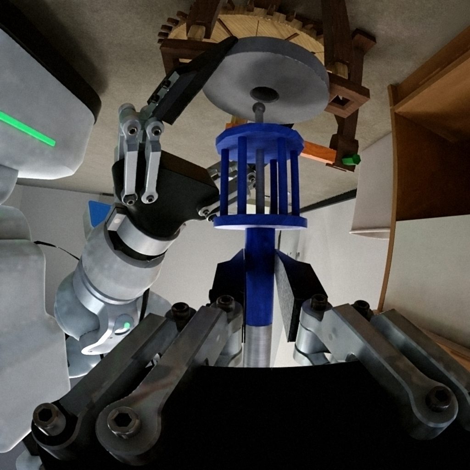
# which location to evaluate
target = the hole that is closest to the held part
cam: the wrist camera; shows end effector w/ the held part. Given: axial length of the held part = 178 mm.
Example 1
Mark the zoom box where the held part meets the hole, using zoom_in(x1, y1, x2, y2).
zoom_in(220, 60, 320, 160)
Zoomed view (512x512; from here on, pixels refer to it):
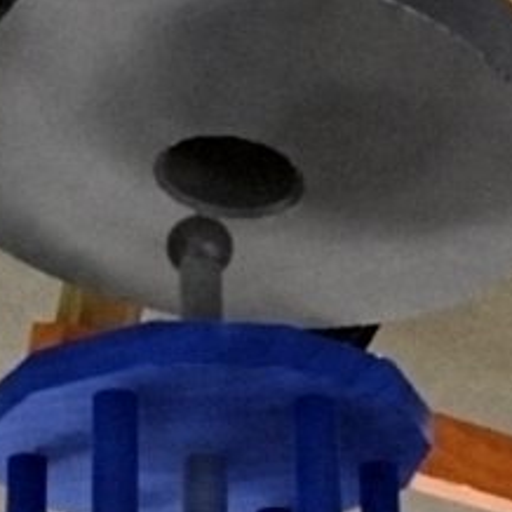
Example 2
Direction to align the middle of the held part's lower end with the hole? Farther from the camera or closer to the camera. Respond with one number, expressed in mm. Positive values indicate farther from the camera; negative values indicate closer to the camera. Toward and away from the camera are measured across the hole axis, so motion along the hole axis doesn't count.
1.9
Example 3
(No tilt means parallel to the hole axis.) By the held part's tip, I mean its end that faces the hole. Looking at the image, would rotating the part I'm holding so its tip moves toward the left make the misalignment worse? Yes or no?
Yes
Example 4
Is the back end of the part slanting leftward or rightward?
It slants rightward.
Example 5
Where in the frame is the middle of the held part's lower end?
[198, 219]
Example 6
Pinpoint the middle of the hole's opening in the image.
[228, 178]
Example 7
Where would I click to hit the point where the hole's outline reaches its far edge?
[222, 214]
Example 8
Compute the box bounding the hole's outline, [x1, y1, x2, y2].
[158, 138, 299, 216]
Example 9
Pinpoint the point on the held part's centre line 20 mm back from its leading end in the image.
[202, 365]
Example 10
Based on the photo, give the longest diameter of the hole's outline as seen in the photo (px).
143
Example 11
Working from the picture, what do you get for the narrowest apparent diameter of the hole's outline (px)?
76
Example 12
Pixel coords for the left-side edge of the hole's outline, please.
[157, 168]
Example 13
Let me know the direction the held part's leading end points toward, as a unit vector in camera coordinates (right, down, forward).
[0.01, -1.00, 0.02]
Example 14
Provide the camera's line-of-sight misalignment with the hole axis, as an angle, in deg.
55.3
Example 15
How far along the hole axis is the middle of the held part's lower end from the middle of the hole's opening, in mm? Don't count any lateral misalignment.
8.1 mm
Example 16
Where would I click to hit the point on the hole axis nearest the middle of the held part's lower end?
[221, 231]
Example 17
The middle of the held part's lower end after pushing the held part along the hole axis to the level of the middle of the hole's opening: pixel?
[207, 166]
